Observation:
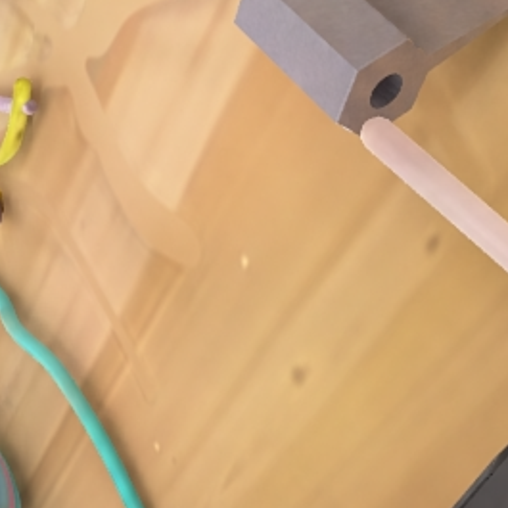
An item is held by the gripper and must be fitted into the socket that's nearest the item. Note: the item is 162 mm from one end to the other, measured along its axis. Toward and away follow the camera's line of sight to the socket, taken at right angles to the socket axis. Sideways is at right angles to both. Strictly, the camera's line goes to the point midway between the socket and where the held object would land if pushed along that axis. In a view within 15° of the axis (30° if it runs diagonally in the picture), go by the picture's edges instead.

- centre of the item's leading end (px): (366, 124)
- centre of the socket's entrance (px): (386, 91)
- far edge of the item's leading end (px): (370, 127)
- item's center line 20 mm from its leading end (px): (433, 183)
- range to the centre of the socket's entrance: 20.7 cm
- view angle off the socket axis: 58 degrees
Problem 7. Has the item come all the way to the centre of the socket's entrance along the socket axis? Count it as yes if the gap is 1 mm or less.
no
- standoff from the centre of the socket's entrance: 4 mm
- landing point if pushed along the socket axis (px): (354, 112)
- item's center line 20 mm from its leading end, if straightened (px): (426, 182)
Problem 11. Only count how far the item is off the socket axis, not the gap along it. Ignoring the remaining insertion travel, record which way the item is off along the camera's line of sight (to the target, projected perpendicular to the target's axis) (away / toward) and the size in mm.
Toward, 4 mm
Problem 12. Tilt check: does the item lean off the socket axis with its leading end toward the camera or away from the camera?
toward
